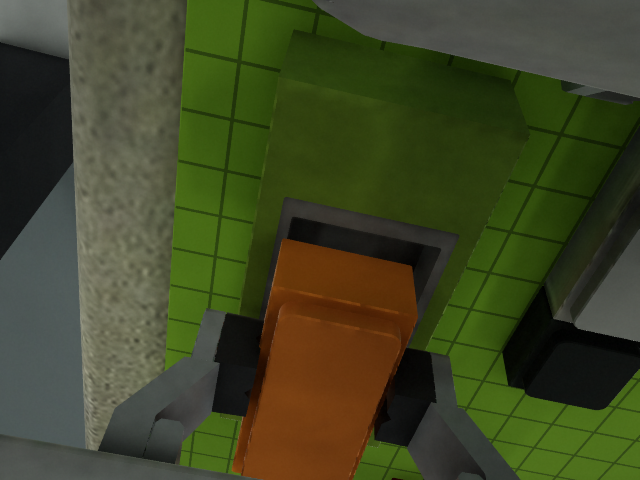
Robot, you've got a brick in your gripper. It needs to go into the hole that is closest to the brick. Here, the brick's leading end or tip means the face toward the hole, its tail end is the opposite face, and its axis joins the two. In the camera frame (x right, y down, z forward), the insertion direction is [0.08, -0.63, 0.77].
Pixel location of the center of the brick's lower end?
(319,348)
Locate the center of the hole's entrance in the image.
(335,328)
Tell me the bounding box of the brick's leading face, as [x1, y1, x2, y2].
[242, 237, 412, 436]
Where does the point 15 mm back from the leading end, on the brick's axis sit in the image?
(315,390)
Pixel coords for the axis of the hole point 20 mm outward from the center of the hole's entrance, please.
(330,389)
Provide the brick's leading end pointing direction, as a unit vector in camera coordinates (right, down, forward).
[0.06, -0.54, 0.84]
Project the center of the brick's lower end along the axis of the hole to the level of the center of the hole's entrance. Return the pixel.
(321,332)
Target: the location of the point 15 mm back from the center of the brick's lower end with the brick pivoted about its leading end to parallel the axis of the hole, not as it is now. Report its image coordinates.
(314,394)
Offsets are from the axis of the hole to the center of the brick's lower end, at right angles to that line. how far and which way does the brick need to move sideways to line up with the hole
3.9 mm right
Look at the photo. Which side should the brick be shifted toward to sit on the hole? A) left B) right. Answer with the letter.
B
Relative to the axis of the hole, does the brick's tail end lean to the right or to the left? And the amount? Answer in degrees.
Right, 1°
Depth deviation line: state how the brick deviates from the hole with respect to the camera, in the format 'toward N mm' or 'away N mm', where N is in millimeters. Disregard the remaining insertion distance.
away 2.2 mm
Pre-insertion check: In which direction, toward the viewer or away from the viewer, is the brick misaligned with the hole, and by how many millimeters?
Away from the viewer, 2.2 mm
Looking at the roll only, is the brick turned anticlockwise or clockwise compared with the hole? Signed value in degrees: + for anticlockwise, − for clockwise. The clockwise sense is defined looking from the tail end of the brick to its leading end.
0
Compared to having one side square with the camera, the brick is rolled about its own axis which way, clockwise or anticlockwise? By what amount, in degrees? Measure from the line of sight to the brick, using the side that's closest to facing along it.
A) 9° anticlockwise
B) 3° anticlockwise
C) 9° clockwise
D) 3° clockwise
C
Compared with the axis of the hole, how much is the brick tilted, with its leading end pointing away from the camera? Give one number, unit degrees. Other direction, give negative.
6
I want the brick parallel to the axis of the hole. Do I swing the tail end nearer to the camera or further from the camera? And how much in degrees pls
Further, 6°
